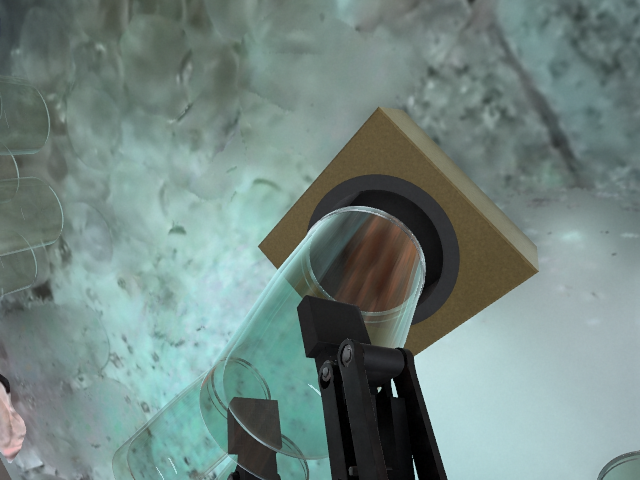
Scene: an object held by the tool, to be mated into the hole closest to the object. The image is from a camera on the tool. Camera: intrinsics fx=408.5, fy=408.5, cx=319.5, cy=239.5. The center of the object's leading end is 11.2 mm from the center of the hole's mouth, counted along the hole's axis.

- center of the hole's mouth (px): (376, 254)
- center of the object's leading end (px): (363, 263)
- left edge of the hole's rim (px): (318, 246)
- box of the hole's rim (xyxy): [318, 189, 443, 314]
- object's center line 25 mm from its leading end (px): (349, 287)
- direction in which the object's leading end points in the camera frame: [0.34, -0.41, 0.85]
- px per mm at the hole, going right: 1.8
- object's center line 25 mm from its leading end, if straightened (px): (344, 278)
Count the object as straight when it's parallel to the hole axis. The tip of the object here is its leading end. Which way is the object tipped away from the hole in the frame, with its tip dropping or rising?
rising
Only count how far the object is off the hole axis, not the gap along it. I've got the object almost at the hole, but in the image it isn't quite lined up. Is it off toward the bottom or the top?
bottom
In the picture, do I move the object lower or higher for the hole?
Move it higher in the picture.
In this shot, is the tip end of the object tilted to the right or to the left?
It's tilted to the left.
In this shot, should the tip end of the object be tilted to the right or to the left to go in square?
It should be tilted to the right.
